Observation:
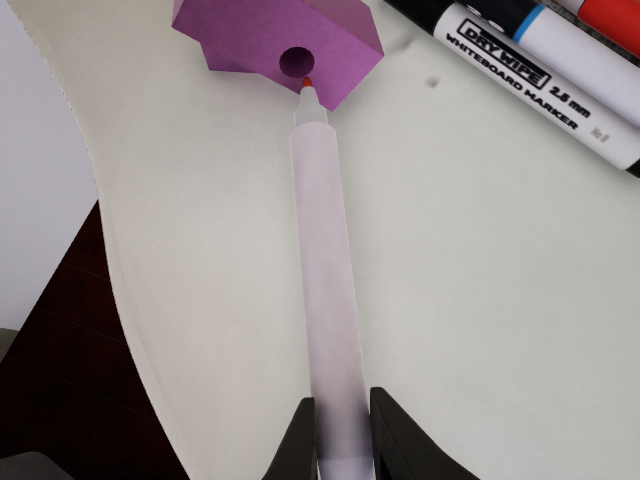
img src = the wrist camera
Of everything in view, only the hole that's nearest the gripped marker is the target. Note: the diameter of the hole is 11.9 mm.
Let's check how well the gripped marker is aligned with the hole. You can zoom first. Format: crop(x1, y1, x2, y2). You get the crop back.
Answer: crop(170, 0, 370, 200)
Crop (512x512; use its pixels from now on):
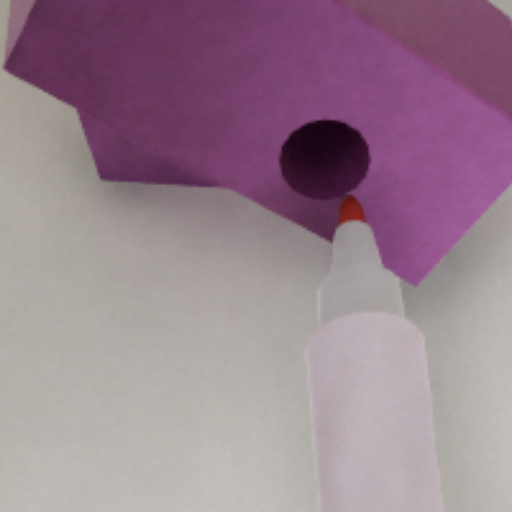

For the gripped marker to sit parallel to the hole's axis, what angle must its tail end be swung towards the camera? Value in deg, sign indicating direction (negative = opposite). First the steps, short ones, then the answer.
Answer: If it were straight, the gripped marker would be seen about 38° from end-on
It's seen about 49° from end-on
Its tail end leans 49 - 38 = 11° away from the camera, so its leading end points towards the camera
So: +11

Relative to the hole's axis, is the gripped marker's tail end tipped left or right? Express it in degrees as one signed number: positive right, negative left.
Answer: -2

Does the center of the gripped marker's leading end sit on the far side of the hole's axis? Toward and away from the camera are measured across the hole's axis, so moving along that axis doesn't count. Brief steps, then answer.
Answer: Leading end at (349, 197), hole at (324, 161)
Gap along the axis ≈ 2.6 mm
Pushed straight in, it lands at (347, 184)
Its miss has a component of 26.5 px away from the camera
Scale that way ≈ 6.49 px/mm
Offset = 26.5 / 6.49 = 4.1 mm
So: Yes
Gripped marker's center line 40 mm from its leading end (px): (376, 462)
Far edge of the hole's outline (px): (330, 199)
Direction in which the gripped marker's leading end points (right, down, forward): [-0.09, -0.93, 0.34]
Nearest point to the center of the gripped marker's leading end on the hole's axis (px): (326, 173)
